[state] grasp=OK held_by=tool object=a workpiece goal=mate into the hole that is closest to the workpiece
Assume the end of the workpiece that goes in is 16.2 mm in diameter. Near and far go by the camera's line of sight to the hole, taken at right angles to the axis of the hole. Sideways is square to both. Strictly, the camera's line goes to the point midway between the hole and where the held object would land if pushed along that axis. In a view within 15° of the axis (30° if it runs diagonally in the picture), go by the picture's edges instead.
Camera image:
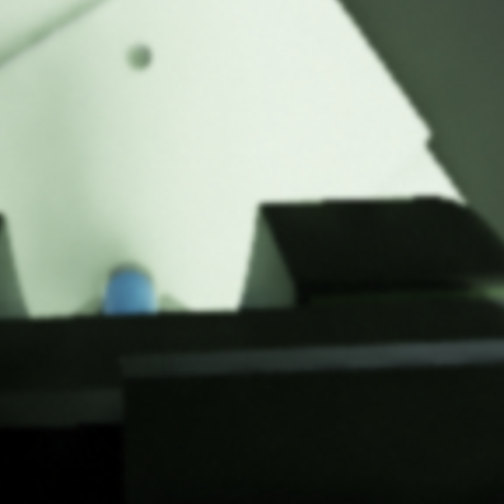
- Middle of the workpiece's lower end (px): (129, 298)
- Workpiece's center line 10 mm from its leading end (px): (129, 311)
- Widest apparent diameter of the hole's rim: 59 px
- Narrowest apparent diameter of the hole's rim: 52 px
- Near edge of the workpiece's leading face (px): (118, 271)
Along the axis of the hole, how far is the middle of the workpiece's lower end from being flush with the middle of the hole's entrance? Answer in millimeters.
Unclear at this size: probably 0 to 14 mm. A closer look would help.
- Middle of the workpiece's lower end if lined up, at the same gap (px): (131, 296)
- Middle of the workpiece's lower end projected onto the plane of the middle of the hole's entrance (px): (127, 292)
